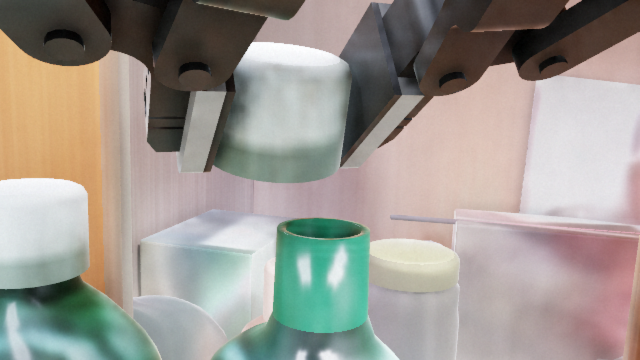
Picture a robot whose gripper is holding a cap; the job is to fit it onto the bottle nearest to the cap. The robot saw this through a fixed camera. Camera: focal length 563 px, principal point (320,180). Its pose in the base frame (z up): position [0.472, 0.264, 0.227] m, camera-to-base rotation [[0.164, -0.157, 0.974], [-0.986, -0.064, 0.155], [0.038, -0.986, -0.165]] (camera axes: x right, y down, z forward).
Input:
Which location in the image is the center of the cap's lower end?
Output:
(273,156)

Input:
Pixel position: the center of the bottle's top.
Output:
(323,228)

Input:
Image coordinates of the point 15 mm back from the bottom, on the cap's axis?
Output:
(279,93)

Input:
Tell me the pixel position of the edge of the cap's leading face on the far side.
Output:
(278,135)

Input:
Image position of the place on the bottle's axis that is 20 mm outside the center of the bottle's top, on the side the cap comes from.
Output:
(326,143)

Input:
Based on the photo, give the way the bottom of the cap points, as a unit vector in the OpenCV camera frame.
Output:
[-0.12, 0.92, 0.38]

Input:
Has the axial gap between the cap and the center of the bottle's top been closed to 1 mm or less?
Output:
no

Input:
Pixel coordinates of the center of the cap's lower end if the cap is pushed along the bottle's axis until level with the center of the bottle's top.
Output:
(272,225)

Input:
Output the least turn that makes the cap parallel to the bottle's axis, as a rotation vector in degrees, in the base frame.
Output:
[-7, 12, 0]

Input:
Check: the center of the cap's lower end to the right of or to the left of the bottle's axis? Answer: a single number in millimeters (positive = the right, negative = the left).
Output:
-12.2

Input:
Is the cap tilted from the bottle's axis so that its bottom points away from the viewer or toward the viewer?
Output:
away

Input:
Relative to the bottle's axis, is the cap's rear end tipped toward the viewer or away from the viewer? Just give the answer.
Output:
toward

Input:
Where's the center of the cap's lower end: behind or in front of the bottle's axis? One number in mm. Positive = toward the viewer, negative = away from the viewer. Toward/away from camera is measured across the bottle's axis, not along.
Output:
-1.2

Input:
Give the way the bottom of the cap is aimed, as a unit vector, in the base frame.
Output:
[0.21, 0.11, -0.97]

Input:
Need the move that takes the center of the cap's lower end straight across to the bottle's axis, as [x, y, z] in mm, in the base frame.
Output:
[1.2, -12.2, 0.0]
